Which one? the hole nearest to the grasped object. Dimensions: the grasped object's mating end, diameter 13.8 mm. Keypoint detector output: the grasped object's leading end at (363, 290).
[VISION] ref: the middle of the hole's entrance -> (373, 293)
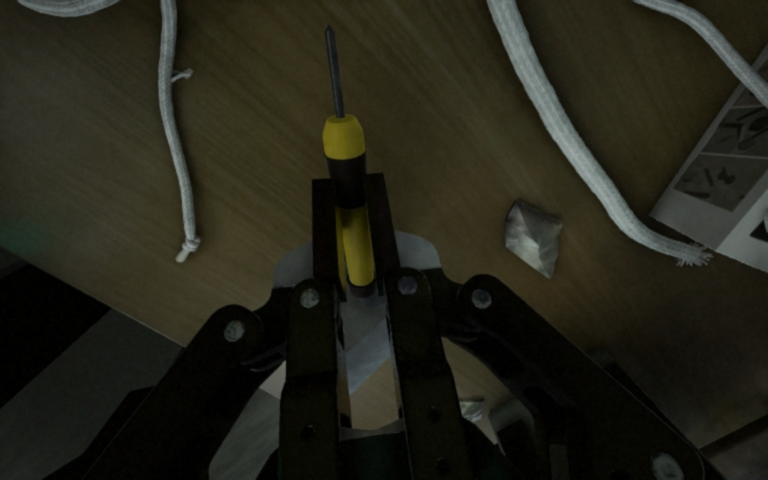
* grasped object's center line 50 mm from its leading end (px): (351, 199)
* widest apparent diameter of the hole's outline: 31 px
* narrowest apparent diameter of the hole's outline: 27 px
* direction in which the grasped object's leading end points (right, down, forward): [0.05, 0.78, 0.63]
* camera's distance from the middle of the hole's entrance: 15.8 cm
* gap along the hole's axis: 0.7 cm
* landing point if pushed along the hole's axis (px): (365, 297)
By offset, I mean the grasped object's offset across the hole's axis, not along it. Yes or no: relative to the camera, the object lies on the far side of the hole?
No
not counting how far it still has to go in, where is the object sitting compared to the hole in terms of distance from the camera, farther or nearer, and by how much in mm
nearer, 1 mm
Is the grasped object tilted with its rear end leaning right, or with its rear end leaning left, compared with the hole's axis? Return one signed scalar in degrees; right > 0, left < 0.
6
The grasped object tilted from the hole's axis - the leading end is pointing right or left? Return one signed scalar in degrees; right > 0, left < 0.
-6
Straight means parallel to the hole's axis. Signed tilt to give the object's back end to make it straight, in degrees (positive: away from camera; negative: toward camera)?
-11°
